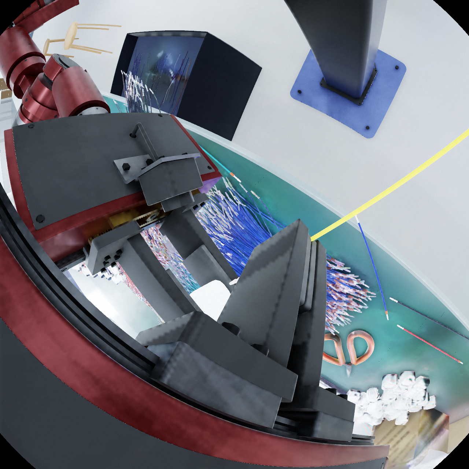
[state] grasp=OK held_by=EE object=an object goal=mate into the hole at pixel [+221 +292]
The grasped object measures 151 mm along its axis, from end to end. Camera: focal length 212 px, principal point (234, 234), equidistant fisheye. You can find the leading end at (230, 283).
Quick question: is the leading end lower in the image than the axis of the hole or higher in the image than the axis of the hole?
higher

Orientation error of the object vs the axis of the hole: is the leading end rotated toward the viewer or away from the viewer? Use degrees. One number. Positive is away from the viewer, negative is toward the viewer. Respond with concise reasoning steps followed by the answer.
If it were straight, the object would be seen about 44° from end-on
It's seen about 43° from end-on
Its rear end leans 44 - 43 = 1° toward the viewer, so its leading end points away from the viewer
=> 1
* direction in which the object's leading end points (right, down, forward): [-0.62, 0.47, 0.63]
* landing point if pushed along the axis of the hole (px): (217, 290)
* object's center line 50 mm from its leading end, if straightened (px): (301, 246)
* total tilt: 1 deg
